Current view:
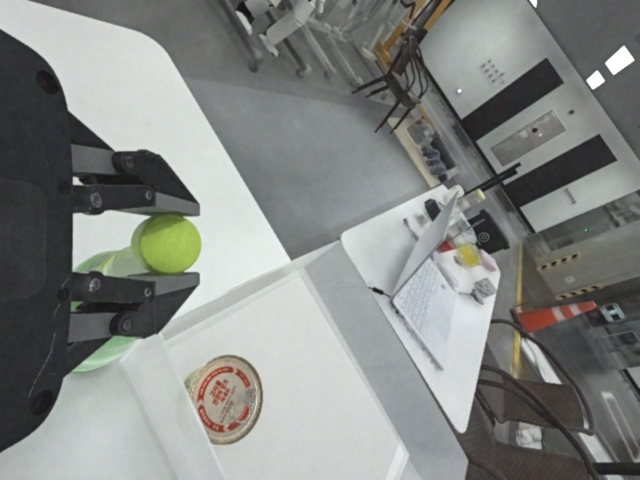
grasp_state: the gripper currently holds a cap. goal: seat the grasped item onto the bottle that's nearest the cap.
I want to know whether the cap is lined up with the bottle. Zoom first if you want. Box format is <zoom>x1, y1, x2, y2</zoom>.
<zoom>80, 170, 230, 320</zoom>
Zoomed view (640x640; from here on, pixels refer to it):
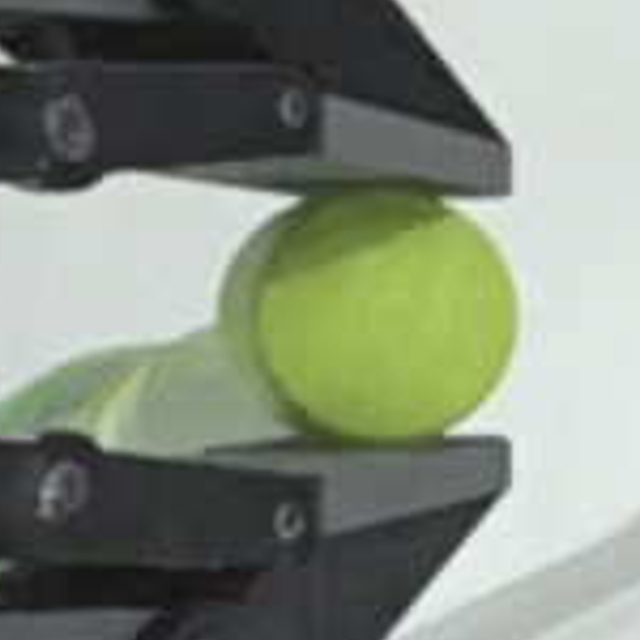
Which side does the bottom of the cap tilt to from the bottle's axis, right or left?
Left
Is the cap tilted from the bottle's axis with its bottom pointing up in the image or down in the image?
Up
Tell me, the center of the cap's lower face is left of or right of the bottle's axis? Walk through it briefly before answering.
Bottom at (357, 317), bottle at (255, 409)
Gap along the axis ≈ 26.8 mm
Pushed straight on, it lands at (285, 406)
Its miss has a component of 26.7 px right
Scale that way ≈ 8.5 px/mm
Offset = 26.7 / 8.5 = 3.1 mm
So: Right
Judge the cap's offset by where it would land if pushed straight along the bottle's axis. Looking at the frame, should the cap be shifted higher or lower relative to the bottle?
Lower
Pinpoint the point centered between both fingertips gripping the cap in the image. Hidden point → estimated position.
(407, 317)
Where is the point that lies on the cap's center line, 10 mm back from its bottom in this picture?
(391, 317)
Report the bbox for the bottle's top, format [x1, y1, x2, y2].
[138, 321, 360, 502]
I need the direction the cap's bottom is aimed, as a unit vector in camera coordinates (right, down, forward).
[-0.74, 0.01, 0.68]
